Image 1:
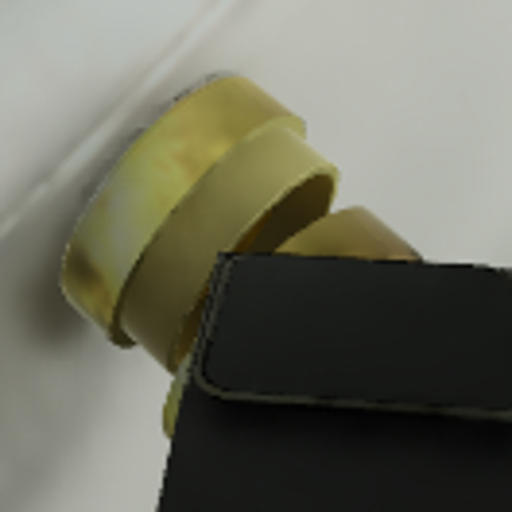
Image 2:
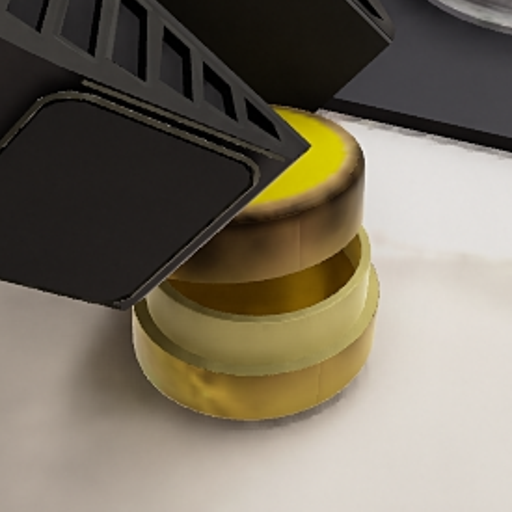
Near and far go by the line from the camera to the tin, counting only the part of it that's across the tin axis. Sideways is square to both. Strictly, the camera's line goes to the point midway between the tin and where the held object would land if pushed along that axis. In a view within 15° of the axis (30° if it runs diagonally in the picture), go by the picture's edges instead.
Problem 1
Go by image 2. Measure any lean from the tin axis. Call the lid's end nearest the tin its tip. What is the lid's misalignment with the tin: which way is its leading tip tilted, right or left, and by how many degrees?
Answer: Right, 3 degrees

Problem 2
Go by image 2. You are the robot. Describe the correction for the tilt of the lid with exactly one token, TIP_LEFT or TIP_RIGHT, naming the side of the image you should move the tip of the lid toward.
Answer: TIP_LEFT

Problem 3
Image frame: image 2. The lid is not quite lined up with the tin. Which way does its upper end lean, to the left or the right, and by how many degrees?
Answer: To the left, 3°

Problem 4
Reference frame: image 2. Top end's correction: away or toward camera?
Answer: toward

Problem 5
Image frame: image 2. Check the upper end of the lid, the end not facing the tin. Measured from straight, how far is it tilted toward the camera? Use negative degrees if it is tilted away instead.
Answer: -7°

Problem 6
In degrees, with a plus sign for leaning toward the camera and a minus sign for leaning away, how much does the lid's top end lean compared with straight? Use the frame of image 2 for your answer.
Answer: -7°

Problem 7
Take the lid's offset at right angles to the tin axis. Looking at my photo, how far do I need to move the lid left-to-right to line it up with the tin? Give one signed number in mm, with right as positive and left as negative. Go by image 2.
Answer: +3 mm
